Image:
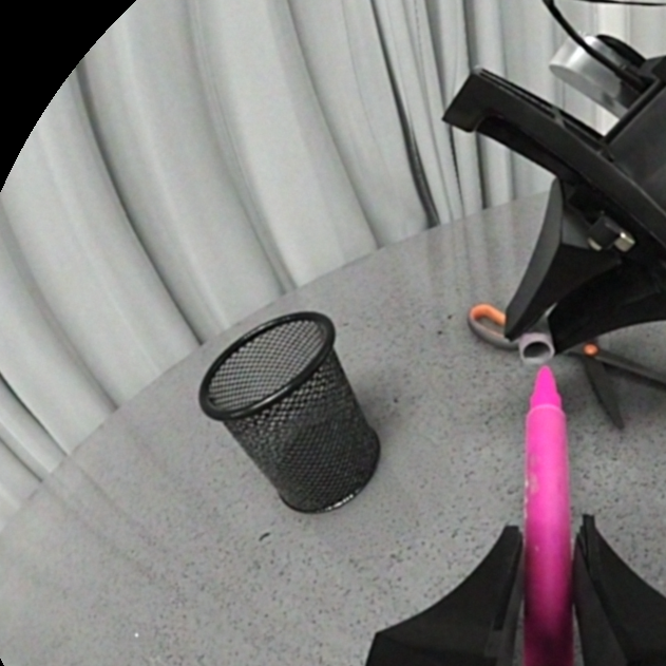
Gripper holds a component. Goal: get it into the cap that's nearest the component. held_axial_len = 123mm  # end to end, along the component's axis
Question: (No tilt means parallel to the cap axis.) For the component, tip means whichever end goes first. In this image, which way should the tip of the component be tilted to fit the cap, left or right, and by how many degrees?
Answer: Left, 7 degrees

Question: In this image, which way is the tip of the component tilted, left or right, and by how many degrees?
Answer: Right, 7 degrees

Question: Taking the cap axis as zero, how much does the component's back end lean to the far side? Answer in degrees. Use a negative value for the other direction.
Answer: +5

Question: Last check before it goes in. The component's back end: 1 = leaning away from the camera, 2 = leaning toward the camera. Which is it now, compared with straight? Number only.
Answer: 1
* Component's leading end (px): (545, 367)
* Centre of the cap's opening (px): (536, 352)
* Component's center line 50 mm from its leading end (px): (547, 474)
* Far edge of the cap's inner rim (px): (538, 362)
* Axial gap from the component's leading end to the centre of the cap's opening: 10 mm
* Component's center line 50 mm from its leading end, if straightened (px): (564, 466)
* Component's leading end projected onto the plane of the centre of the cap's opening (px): (541, 352)
